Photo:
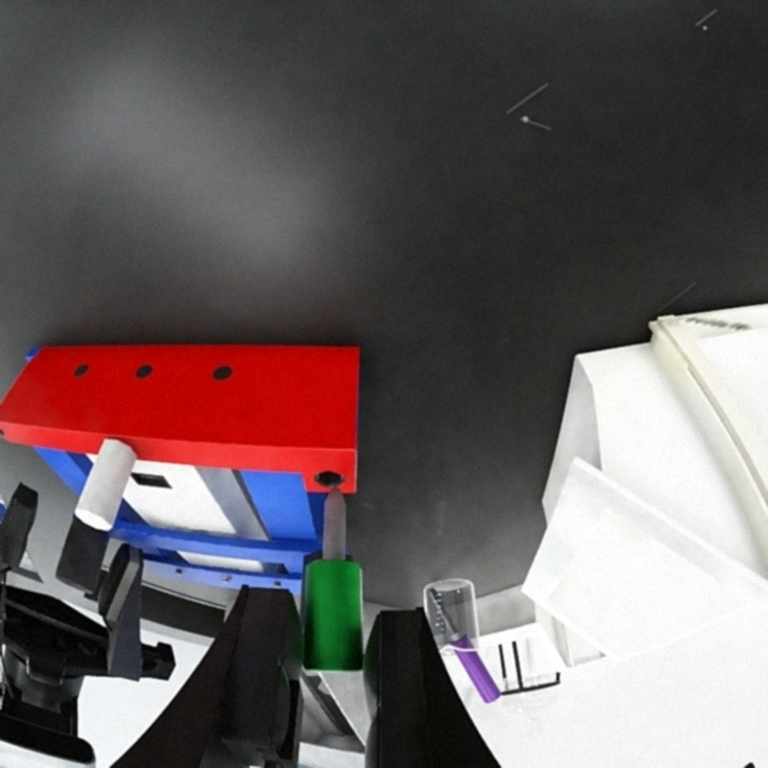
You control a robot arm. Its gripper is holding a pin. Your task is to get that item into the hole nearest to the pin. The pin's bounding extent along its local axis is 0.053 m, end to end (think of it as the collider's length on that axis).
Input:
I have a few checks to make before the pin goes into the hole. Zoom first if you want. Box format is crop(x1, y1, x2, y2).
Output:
crop(270, 450, 400, 580)
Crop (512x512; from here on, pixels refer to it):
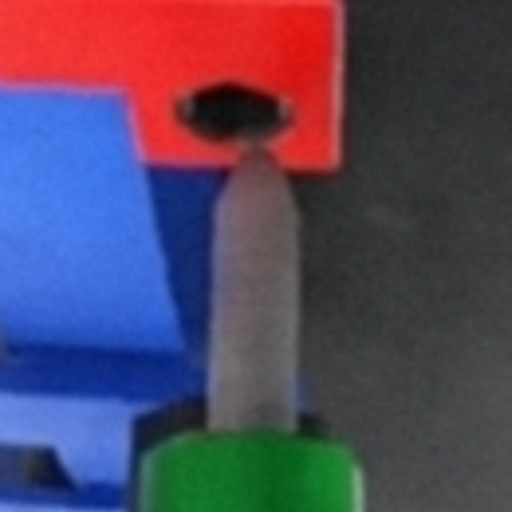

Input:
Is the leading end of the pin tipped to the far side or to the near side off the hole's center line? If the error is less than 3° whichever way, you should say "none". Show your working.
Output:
If it were straight, the pin would be seen about 61° from end-on
It's seen about 62° from end-on
Its back end leans 62 - 61 = 1° to the far side, so its leading end points to the near side
=> none

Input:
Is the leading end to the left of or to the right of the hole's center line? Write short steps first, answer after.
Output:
Leading end at (258, 152), hole at (233, 117)
Gap along the axis ≈ 3.1 mm
Pushed straight in, it lands at (260, 118)
Its miss has a component of 27.0 px right
Scale that way ≈ 13.07 px/mm
Offset = 27.0 / 13.07 = 2.1 mm
=> Right
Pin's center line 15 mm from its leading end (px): (254, 336)
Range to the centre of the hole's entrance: 11.9 cm
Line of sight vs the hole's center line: 60°
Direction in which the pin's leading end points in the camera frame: [-0.04, -0.72, 0.69]
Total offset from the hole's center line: 2.1 mm
